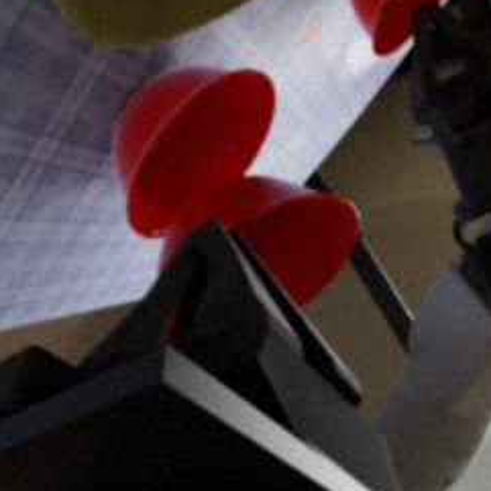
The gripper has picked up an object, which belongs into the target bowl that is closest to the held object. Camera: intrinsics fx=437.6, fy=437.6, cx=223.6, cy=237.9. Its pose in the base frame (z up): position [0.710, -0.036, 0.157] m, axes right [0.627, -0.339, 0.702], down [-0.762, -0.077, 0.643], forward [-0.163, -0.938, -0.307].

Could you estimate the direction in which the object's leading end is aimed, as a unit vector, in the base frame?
[0.15, -0.30, -0.94]
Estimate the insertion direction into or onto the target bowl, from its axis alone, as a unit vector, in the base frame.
[0.00, 0.00, -1.00]
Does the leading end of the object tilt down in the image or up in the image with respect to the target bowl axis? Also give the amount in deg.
up, 10°
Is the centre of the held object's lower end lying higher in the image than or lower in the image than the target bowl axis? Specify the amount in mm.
lower, 19.4 mm
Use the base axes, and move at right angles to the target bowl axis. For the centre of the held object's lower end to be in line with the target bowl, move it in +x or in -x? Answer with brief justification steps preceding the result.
Move down in the image ≈ -19.4 mm, along [-0.99, 0.10, 0.00]
Move away from the camera ≈ 3.1 mm, along [-0.10, -0.99, 0.00]
x: -19.4 × -0.99 + 3.1 × -0.1 = 18.9 mm
So: +x
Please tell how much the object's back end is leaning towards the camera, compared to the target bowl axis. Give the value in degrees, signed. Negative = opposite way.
17
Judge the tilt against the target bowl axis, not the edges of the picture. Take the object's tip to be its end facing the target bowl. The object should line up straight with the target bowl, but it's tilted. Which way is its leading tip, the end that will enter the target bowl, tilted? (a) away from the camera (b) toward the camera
a
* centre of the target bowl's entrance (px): (207, 162)
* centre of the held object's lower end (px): (217, 218)
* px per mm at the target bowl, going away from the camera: 0.8
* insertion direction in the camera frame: [-0.70, -0.64, 0.31]
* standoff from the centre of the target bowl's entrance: 27.2 mm
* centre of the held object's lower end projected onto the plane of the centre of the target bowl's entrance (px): (183, 187)
